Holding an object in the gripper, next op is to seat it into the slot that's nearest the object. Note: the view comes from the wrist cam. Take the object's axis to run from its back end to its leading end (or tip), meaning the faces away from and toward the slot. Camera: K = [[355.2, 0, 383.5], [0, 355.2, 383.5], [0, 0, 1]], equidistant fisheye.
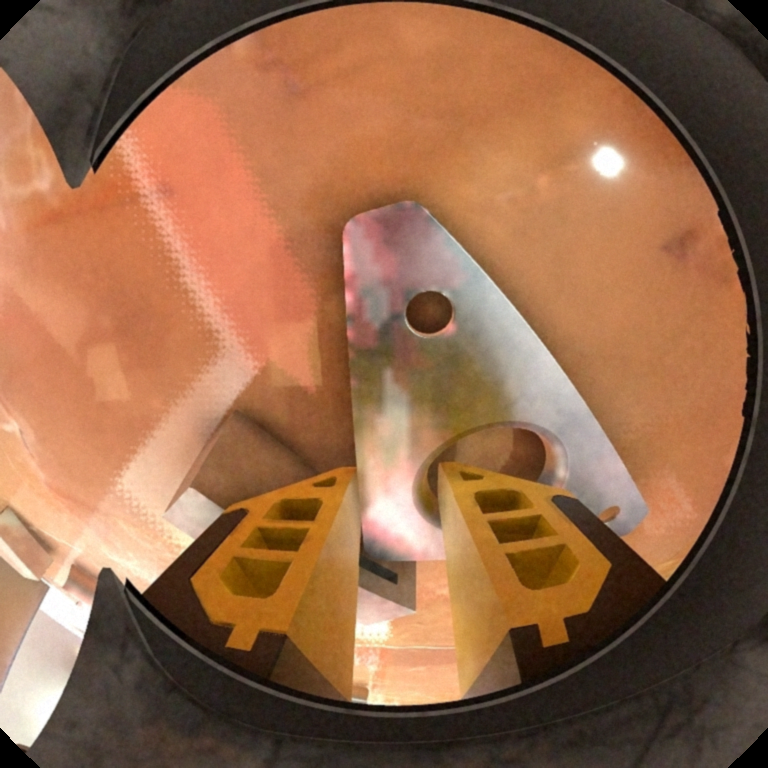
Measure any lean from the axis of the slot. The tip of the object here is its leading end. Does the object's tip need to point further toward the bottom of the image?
No

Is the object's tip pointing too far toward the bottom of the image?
Yes

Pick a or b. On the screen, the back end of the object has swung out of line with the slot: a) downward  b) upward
b

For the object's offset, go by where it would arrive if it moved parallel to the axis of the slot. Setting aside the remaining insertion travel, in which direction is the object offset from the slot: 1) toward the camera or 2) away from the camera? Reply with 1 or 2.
2

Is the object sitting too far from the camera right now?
Yes

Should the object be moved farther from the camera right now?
No
